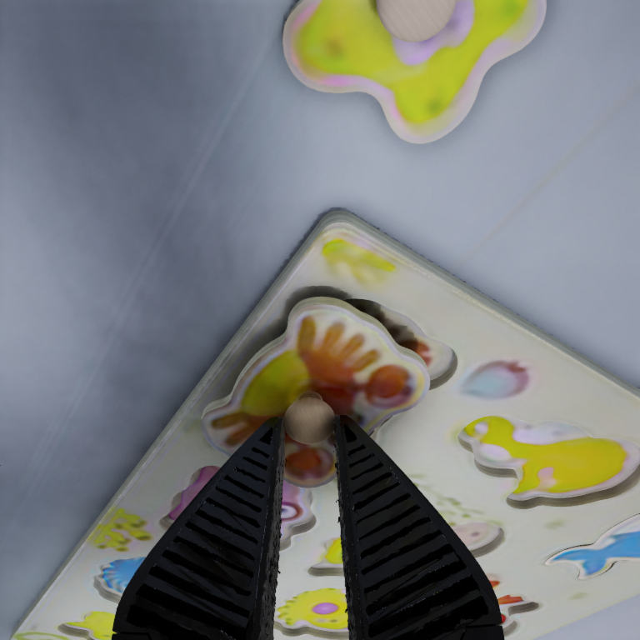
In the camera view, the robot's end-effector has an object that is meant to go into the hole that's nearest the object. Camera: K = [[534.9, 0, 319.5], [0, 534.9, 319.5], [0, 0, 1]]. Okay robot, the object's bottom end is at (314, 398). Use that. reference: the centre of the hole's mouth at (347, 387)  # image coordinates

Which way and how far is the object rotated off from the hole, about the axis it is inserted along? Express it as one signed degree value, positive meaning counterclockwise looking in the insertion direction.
-3°
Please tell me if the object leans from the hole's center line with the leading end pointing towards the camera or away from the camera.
Away
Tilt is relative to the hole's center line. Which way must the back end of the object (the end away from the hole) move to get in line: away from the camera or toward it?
Away from the camera
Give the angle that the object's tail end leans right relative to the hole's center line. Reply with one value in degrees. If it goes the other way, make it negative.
1
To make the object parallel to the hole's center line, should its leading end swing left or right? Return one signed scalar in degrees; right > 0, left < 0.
1
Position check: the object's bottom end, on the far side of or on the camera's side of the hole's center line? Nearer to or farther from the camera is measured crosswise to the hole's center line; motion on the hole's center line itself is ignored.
Camera's side
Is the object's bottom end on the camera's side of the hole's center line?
Yes
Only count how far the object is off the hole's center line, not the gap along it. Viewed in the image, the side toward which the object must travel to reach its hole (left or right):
Right
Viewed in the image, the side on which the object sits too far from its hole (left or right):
Left
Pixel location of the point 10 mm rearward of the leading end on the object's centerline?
(314, 423)
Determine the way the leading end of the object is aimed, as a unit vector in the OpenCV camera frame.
[-0.02, -0.53, 0.85]
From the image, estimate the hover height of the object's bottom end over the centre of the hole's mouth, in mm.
8.1 mm
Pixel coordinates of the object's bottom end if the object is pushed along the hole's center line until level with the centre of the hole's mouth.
(314, 376)
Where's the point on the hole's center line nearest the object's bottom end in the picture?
(349, 409)
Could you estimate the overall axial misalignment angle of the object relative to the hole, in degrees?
8 degrees
